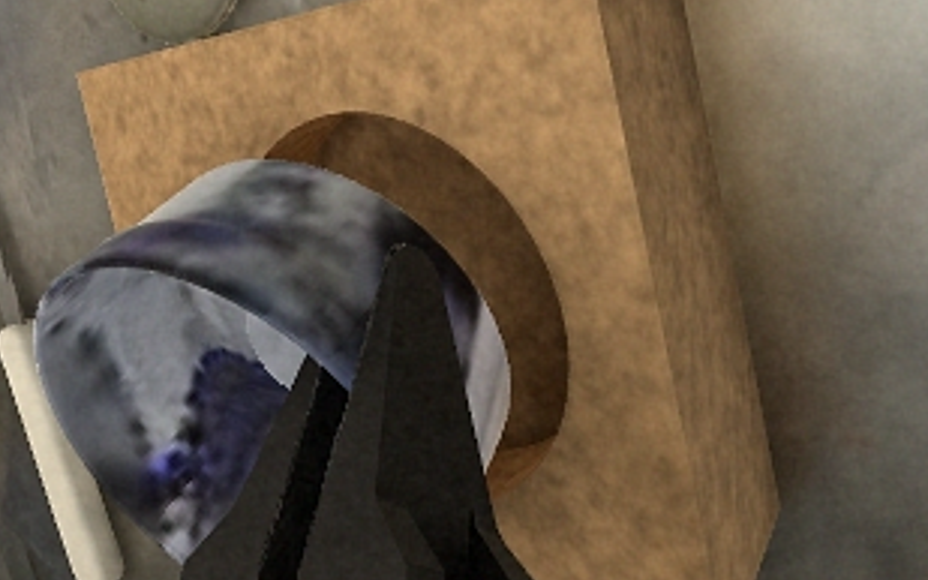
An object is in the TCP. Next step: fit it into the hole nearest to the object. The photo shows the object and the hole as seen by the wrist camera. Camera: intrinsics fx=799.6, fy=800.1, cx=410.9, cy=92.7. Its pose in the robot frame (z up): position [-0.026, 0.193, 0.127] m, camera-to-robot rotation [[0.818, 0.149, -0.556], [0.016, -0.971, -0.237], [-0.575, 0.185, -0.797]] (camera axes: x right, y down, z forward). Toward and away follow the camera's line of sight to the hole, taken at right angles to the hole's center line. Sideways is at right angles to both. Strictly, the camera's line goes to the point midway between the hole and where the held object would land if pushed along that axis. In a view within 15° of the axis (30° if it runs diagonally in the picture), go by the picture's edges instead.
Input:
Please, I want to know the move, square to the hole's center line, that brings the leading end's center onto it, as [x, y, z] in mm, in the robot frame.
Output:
[2.2, -2.0, 0.0]
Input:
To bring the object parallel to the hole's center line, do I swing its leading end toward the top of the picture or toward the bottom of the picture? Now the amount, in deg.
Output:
16.4° down
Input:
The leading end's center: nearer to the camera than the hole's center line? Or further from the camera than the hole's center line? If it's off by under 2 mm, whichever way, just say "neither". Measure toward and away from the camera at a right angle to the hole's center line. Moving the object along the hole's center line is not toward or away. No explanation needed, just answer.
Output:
neither
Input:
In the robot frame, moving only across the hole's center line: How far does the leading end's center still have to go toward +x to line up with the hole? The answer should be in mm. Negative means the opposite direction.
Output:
+2.2
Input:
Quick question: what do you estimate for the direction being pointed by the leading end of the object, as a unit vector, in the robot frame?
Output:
[-0.16, 0.24, -0.96]
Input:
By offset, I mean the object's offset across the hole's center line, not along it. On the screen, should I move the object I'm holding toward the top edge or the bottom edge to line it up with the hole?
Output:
bottom
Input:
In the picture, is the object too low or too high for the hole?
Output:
It's too high in the picture.
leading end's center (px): (331, 319)
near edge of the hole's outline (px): (522, 221)
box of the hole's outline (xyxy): [238, 112, 569, 505]
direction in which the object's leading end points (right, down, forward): [0.43, -0.43, 0.79]
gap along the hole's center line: 9.2 mm
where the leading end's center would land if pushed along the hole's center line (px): (369, 296)
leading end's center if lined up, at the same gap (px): (343, 336)
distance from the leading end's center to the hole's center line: 3.0 mm
